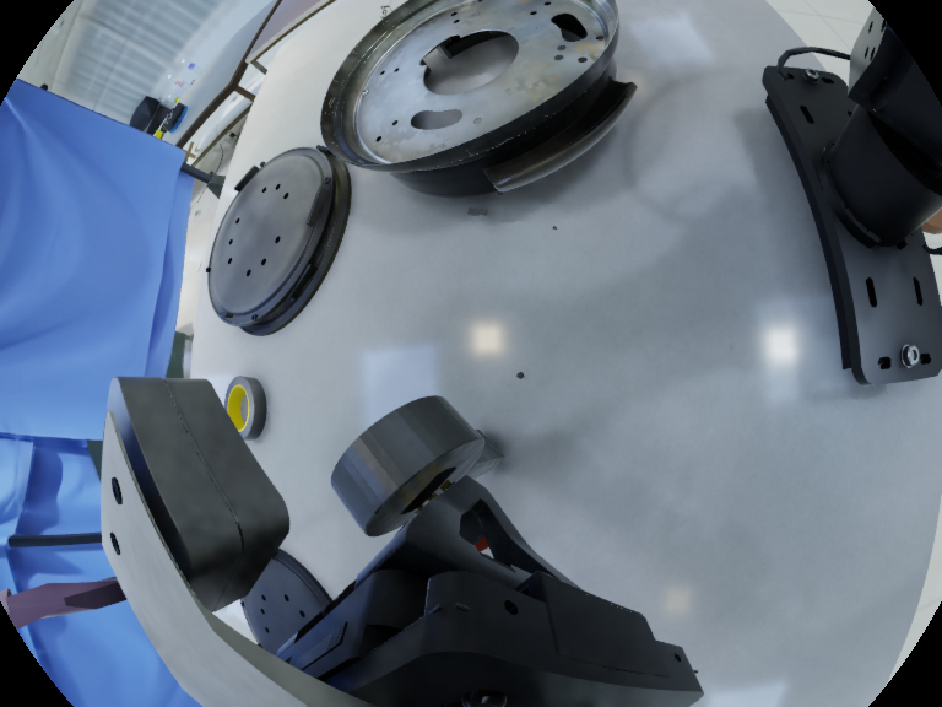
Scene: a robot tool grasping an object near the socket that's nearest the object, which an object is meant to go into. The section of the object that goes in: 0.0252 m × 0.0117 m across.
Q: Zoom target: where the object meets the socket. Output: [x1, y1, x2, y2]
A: [370, 430, 510, 570]
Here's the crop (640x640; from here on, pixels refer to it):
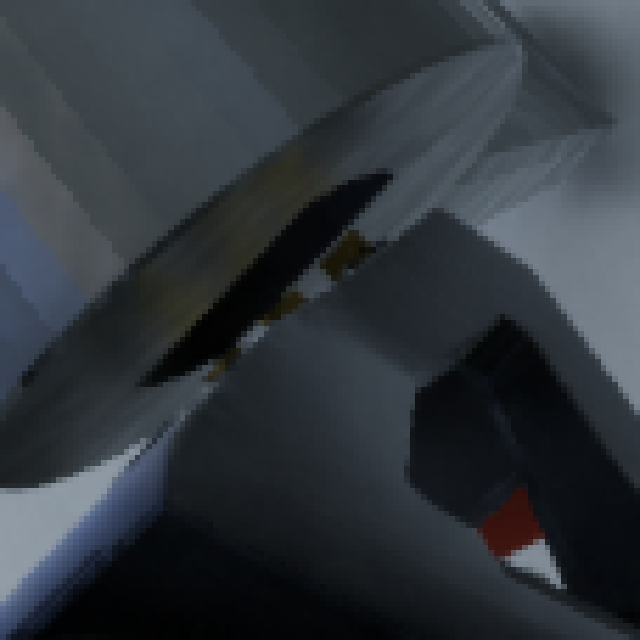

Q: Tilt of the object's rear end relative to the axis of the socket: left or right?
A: Right

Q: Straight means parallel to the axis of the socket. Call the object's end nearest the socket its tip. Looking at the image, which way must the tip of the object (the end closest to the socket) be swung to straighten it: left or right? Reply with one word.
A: right

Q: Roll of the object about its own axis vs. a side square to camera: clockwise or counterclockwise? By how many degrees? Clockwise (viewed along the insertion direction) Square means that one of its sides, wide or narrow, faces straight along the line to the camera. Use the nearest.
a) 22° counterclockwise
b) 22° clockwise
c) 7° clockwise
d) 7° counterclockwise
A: a

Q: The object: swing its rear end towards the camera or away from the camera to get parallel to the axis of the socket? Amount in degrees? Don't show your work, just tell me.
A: Towards, 5°

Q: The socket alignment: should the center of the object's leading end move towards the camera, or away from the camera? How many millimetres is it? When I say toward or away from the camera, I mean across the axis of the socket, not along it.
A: Hard to tell from this view: probably between 7.0 mm towards and 4.0 mm away. A closer look or another angle would help.

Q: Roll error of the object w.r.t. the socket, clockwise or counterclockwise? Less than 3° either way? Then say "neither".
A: Clockwise

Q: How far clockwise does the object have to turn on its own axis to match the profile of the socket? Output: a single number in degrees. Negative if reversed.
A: -9

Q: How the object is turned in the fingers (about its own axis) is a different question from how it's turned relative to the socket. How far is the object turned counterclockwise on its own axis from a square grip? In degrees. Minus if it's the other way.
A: -10

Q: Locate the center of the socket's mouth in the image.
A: x=265, y=282

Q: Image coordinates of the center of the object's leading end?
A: x=277, y=305

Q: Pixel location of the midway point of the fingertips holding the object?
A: x=359, y=380

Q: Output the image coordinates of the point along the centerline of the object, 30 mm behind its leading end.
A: x=511, y=536

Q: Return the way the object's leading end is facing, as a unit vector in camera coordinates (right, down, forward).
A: [-0.71, -0.64, 0.30]

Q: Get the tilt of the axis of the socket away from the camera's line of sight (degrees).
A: 78°

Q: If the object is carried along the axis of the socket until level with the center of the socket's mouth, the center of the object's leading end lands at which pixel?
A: x=268, y=294

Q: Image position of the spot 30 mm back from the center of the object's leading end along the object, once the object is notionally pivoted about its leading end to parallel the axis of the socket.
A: x=497, y=551

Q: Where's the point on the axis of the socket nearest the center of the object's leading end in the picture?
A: x=275, y=293
